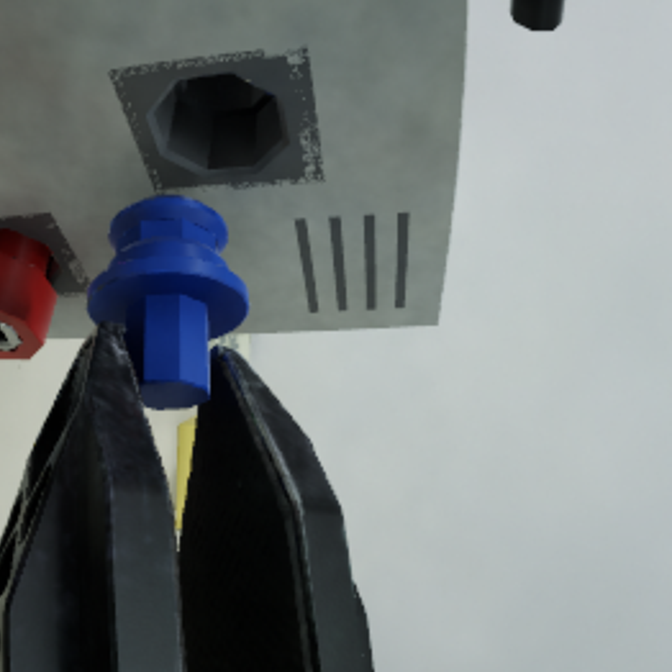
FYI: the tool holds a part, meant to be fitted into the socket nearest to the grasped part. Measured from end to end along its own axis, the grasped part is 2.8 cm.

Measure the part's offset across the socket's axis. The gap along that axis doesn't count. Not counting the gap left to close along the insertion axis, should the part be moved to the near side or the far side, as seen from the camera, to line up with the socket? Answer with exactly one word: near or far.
near
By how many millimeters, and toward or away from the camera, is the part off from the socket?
11.1 mm away from the camera.
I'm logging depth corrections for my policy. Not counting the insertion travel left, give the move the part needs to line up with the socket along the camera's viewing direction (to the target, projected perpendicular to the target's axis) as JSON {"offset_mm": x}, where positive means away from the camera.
{"offset_mm": -11.1}
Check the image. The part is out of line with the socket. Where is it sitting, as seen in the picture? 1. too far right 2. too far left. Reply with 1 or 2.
2
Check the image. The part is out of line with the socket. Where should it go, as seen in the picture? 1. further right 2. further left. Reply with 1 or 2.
1
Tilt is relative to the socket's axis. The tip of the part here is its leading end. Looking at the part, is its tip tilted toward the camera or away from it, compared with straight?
toward
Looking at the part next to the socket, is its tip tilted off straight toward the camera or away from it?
Its tip is tilted off toward the camera.
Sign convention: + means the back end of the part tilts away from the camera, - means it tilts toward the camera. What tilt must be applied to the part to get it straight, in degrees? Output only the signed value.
-4.2
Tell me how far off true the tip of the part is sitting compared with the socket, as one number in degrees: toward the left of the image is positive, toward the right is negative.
7.3°
